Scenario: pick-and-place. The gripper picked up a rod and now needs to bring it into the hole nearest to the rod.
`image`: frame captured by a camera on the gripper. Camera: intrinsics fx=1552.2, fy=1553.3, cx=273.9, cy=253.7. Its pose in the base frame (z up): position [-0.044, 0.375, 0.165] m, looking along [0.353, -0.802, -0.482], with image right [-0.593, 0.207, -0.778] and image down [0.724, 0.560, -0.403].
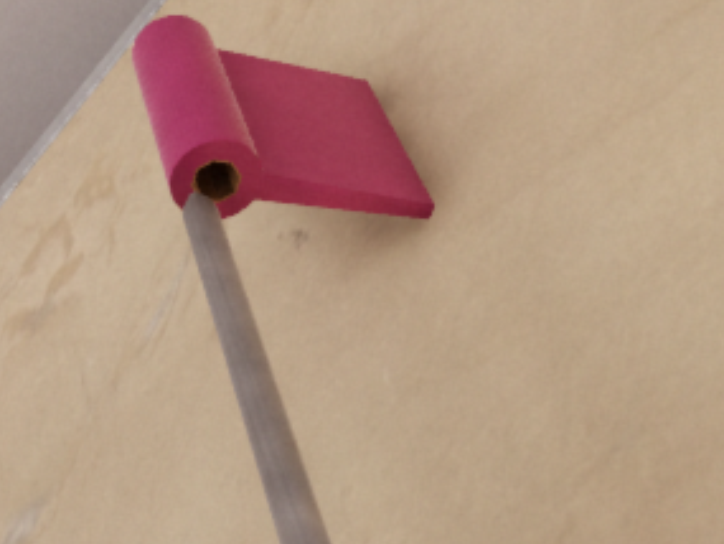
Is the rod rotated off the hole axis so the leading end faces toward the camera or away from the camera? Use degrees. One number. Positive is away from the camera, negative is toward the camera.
4

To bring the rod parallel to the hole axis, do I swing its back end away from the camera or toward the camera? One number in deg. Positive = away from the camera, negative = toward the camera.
4

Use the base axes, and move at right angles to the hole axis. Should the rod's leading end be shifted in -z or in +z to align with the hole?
-z

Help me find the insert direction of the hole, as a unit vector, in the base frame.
[0.00, -1.00, 0.00]

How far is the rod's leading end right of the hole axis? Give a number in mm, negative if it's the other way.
-4.6

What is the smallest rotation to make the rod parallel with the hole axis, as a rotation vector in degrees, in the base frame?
[-3, 0, -3]

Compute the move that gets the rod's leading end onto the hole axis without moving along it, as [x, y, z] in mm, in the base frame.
[-3.2, 0.0, -3.4]
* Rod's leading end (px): x=194, y=195
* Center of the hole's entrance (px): x=216, y=181
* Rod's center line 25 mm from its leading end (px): x=217, y=266
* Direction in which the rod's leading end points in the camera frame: [-0.19, -0.51, 0.84]
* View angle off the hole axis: 33°
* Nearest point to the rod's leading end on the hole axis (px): x=219, y=190
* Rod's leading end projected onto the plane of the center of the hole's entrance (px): x=191, y=186
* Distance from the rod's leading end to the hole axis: 4.6 mm
